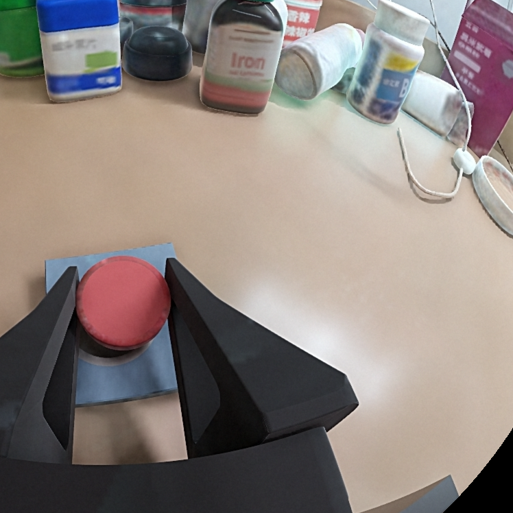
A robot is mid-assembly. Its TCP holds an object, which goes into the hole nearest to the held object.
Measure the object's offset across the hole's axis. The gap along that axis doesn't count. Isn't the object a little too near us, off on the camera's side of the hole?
Yes
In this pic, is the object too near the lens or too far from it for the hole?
Too near
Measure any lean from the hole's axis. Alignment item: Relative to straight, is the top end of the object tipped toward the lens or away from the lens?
The top end is tipped 12° toward the lens.
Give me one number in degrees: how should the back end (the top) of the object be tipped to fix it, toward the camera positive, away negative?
-12°
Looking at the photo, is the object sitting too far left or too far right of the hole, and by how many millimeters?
Too far right, 6 mm
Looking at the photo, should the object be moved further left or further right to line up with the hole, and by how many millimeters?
Further left, 6 mm
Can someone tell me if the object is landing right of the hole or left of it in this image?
It's landing right of it.
